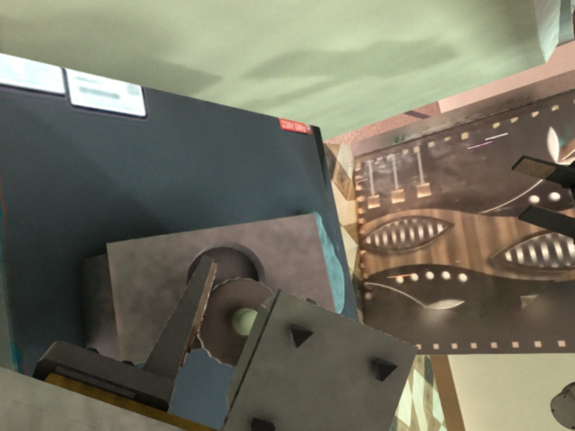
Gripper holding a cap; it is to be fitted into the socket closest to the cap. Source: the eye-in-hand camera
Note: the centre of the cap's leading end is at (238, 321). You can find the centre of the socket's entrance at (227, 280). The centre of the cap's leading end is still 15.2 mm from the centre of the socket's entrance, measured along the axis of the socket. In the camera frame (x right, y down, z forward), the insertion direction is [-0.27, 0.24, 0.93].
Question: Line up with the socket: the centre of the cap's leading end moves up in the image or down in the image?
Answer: up

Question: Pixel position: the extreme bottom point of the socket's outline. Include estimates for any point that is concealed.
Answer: (225, 321)

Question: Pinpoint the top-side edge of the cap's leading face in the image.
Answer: (240, 278)

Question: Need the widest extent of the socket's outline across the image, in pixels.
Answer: 80 px

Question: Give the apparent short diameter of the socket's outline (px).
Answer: 79 px

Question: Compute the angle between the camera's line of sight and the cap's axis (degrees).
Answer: 10°

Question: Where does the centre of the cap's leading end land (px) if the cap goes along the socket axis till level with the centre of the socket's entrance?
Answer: (233, 321)

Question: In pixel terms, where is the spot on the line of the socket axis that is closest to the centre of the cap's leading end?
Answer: (232, 277)
